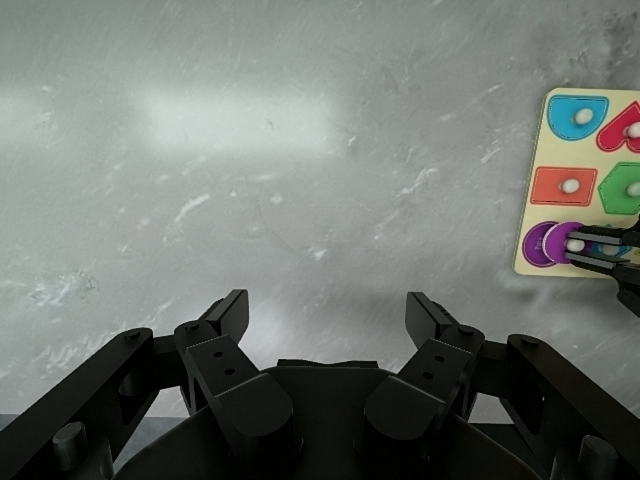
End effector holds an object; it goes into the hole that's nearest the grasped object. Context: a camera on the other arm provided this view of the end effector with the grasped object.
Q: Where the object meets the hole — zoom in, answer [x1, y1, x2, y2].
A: [510, 180, 630, 300]
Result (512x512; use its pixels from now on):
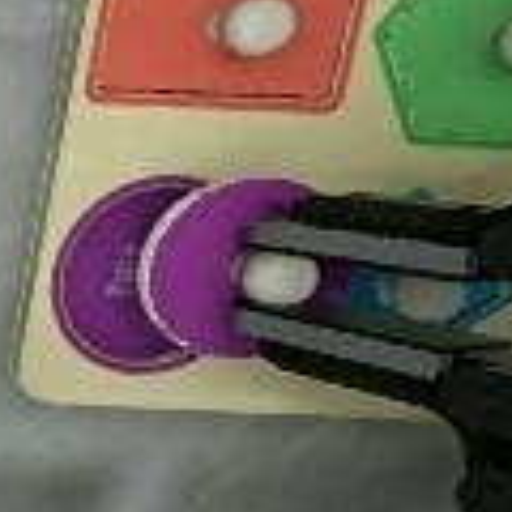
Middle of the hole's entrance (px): (155, 276)
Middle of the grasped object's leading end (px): (239, 266)
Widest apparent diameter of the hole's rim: 193 px
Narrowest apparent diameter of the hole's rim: 164 px
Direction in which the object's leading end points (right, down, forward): [0.12, -0.19, 0.97]
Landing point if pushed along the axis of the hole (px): (201, 258)

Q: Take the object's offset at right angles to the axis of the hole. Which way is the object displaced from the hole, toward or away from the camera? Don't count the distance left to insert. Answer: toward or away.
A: away

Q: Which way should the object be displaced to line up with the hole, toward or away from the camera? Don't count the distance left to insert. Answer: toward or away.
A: toward

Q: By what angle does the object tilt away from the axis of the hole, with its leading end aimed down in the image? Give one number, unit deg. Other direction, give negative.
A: -2

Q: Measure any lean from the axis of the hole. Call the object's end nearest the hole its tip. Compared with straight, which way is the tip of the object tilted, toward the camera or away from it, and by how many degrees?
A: Away from the camera, 6°

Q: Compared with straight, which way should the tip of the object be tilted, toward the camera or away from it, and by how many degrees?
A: Toward the camera, 6°
